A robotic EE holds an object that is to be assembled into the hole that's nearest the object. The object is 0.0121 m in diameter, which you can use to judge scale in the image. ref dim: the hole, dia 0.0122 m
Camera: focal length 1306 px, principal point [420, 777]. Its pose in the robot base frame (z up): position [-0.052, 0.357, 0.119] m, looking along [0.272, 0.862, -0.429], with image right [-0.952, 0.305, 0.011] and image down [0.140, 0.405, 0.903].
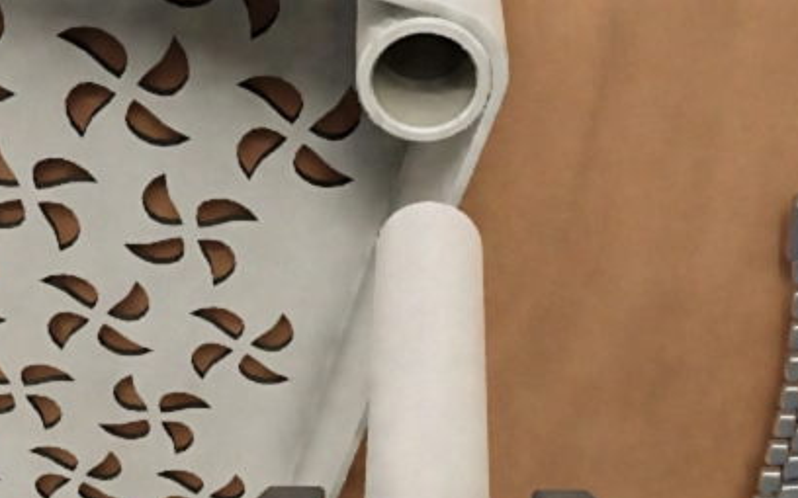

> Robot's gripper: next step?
Swing the object's tail end 8.7° away from the camera, pivoting on its leading end. Move the object 5.8 mm toward the camera. Then slide it straight in.
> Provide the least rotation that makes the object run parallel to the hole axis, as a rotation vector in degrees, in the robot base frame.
[-9, 2, 0]
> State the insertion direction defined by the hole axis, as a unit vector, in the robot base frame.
[0.00, 0.00, -1.00]
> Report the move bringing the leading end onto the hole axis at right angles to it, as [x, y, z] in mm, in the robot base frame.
[-1.5, -5.6, 0.0]
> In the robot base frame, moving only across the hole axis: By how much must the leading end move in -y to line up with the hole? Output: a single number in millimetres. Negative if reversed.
5.6
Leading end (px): [429, 249]
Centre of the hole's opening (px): [424, 84]
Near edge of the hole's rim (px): [423, 34]
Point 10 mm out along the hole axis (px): [425, 143]
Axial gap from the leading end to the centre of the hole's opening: 20.4 mm
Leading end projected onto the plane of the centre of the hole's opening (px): [426, 127]
